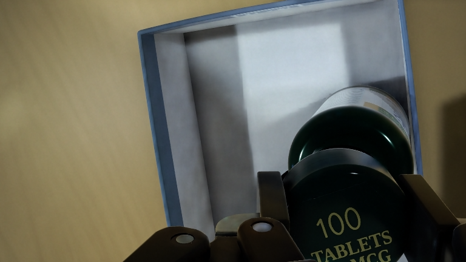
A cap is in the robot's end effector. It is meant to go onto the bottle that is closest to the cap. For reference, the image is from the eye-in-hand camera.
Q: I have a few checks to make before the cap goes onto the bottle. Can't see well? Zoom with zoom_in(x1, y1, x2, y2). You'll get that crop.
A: zoom_in(260, 92, 430, 262)
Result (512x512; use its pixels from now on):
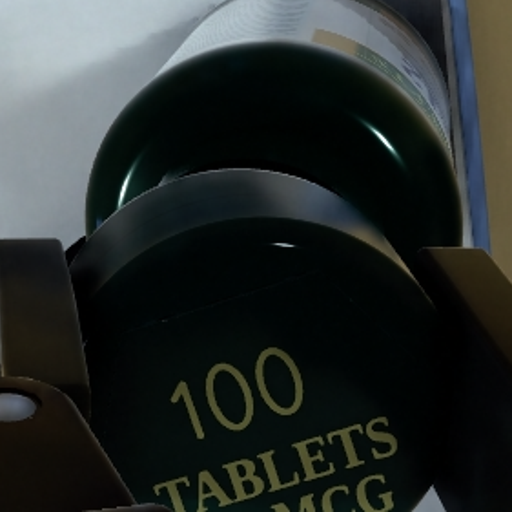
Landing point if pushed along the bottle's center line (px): [247, 284]
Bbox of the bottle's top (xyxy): [122, 157, 383, 405]
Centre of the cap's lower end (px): [230, 338]
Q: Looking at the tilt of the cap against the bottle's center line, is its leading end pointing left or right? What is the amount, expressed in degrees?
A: 15° left
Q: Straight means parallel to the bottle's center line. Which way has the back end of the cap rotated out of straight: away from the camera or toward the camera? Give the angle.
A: Away from the camera, 2°
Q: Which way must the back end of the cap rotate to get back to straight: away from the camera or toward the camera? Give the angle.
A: Toward the camera, 2°
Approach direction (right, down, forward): [0.29, -0.19, 0.94]
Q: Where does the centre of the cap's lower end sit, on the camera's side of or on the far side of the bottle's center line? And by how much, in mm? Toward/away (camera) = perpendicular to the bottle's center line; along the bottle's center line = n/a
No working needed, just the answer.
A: 0 mm
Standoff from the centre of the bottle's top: 20 mm
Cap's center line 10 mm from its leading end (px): [245, 379]
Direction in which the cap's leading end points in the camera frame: [0.04, -0.29, 0.96]
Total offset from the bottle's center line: 0 mm
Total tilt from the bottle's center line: 15°
